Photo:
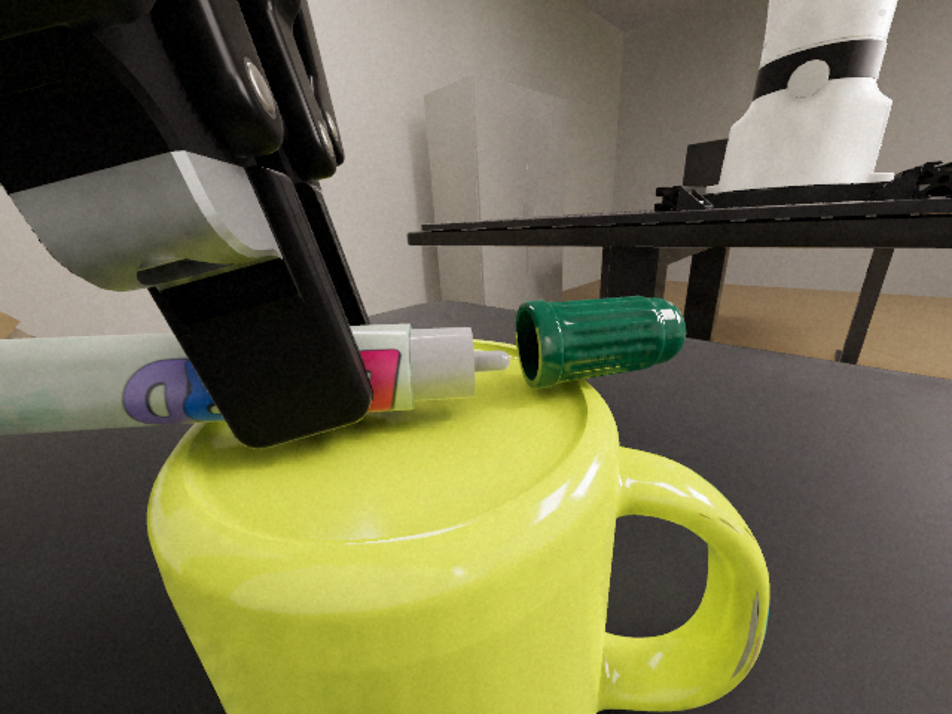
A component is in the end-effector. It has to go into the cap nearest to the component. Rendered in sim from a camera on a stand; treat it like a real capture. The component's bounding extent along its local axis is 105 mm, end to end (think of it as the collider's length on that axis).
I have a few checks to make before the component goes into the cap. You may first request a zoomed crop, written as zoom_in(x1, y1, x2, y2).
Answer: zoom_in(300, 210, 620, 530)
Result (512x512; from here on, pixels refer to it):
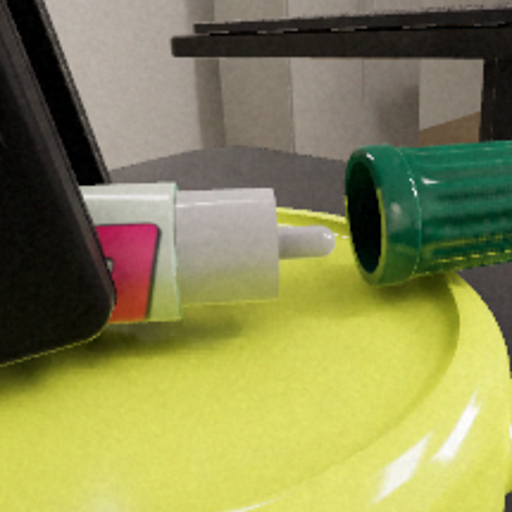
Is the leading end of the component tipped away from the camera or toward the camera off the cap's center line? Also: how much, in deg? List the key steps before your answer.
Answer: If it were straight, the component would be seen about 77° from end-on
It's seen about 79° from end-on
Its tail end leans 79 - 77 = 2° away from the camera, so its leading end points toward the camera
Final answer: 2° toward
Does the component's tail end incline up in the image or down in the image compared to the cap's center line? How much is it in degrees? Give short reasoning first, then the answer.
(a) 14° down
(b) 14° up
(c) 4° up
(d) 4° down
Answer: Leading end at x=335, y=241
20 mm back along its center line: x=168, y=249
If it were straight, that would be at x=169, y=261
The difference has a component of 11.4 px up in the image
At about 8.53 px/mm, that's 11.4 / 8.53 = 1.3 mm
Its tail end leans asin(1.3 / 20) = 4° that way, so its leading end points down in the image
Final answer: c
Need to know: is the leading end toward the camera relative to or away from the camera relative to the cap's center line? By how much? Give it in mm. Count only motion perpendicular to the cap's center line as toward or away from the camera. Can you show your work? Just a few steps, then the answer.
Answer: Leading end at x=335, y=241, cap at x=363, y=217
Gap along the axis ≈ 5.4 mm
Pushed straight in, it lands at x=378, y=236
Its miss has a component of 12.8 px toward the camera
Scale that way ≈ 2.32 px/mm
Offset = 12.8 / 2.32 = 5.5 mm
Final answer: 5.5 mm toward
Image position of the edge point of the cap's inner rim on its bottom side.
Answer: x=369, y=273
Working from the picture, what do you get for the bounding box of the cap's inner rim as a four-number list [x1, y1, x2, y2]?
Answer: [347, 161, 381, 273]
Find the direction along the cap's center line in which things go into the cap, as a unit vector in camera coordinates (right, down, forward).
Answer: [0.98, -0.11, 0.14]
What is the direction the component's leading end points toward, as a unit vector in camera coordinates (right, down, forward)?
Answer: [0.99, -0.05, 0.10]
